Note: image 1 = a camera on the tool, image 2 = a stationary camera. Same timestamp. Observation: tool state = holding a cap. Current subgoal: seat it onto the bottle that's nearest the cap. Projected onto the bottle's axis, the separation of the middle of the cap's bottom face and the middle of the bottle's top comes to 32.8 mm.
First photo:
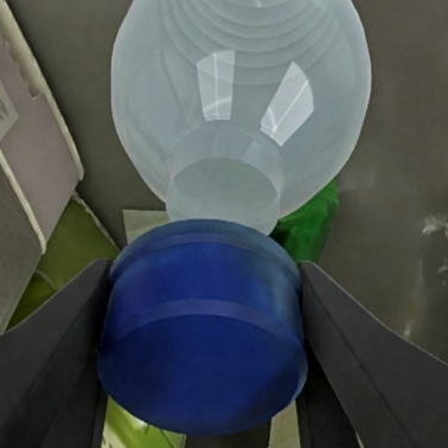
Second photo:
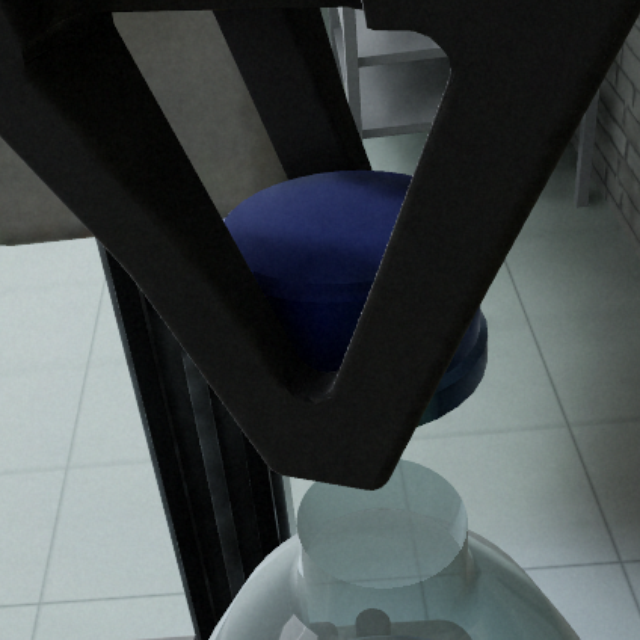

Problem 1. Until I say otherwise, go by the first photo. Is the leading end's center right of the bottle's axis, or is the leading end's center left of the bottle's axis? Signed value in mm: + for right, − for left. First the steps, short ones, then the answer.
Leading end at (204, 297), bottle at (222, 207)
Gap along the axis ≈ 32.8 mm
Pushed straight on, it lands at (220, 197)
Its miss has a component of 3.8 px left
Scale that way ≈ 4.44 px/mm
Offset = 3.8 / 4.44 = 0.9 mm
=> -0.9
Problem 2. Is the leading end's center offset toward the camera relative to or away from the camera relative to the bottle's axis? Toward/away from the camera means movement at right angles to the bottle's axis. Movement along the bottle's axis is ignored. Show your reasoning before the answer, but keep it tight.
The first photo: leading end at (204, 297), bottle at (222, 207)
The second photo: leading end at (350, 354), bottle at (380, 518)
Let g be the gap along the axis, d the offset away from the first photo's camera, and s the offset to the right in the first photo
s ≈ -0.8 mm
In the first photo it looks 16.8 mm out along the axis: 0.58 g + 0.82 d = 16.8
In the second photo it looks 21.7 mm out along the axis: 0.66 g - 0.28 d + 0.7 s = 21.7
Solving: g = 32.6 mm, d = -2.6 mm
=> toward
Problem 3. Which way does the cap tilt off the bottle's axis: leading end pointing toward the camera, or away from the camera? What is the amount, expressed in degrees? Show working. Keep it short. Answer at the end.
If it were straight, the cap would be seen about 44° from end-on
It's seen about 43° from end-on
Its tail end leans 44 - 43 = 1° toward the camera, so its leading end points away from the camera
=> away, 1 degree
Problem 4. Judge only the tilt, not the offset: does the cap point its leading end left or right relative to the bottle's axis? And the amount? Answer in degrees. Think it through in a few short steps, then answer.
Leading end at (204, 297)
20 mm back along its center line: (201, 382)
If it were straight, that would be at (190, 382)
The difference has a component of 10.6 px right
At about 6.41 px/mm, that's 10.6 / 6.41 = 1.7 mm
Its tail end leans asin(1.7 / 20) = 5° that way, so its leading end points left
=> left, 5 degrees
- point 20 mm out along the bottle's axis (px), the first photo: (214, 263)
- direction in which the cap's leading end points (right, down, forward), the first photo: [0.03, -0.43, 0.90]
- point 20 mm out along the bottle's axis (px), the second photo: (375, 423)
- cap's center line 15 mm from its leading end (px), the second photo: (344, 256)
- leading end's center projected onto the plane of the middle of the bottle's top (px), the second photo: (363, 518)
